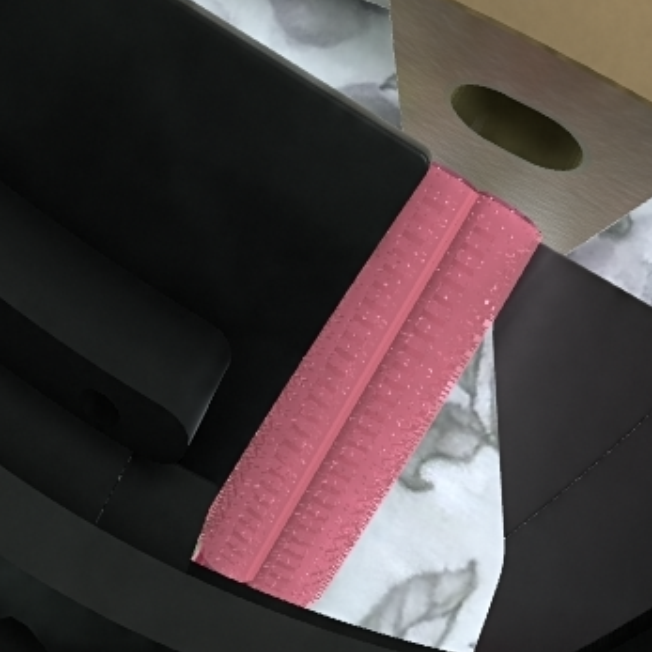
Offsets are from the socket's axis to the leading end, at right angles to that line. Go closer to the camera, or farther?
Farther.
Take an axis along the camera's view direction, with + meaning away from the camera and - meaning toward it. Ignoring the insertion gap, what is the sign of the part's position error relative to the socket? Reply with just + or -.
-
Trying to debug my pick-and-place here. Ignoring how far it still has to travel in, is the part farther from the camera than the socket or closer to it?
Closer
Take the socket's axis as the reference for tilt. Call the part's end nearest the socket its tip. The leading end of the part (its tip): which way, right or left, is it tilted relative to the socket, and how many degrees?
Right, 2°
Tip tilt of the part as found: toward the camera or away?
As found, the tip is tilted 8° toward the camera.
